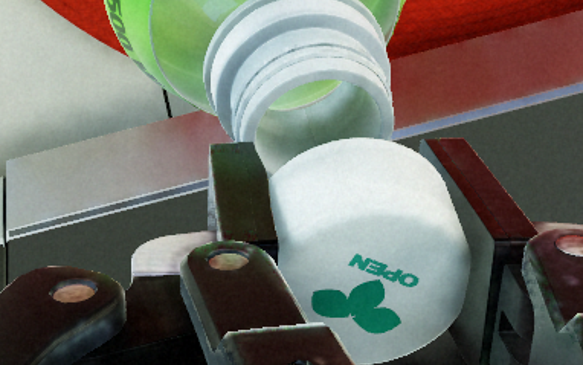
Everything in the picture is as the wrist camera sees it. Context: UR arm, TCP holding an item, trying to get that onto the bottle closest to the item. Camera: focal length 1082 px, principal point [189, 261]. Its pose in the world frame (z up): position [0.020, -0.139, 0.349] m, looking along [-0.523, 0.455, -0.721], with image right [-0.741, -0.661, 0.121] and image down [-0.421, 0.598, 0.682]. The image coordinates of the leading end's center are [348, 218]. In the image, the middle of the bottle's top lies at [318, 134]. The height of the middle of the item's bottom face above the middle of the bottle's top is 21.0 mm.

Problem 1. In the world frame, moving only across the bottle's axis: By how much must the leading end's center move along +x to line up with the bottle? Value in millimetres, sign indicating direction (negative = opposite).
0.0
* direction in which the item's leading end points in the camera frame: [-0.05, -0.63, 0.77]

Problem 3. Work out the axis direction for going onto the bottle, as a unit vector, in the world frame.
[0.00, 0.00, -1.00]
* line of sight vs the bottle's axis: 39°

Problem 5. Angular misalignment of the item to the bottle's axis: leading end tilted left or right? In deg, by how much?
right, 3°

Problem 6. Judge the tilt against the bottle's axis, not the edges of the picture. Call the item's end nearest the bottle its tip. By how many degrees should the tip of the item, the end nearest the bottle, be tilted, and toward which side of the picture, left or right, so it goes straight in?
3° to the left
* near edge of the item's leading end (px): [321, 139]

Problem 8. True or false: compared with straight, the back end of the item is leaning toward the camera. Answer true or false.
true
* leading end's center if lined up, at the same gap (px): [348, 218]
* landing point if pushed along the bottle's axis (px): [319, 134]

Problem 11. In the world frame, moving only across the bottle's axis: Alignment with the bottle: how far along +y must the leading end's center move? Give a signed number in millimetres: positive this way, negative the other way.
0.1

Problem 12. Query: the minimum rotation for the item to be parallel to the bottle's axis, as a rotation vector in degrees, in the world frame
[0, -6, 0]
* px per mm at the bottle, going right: 6.2
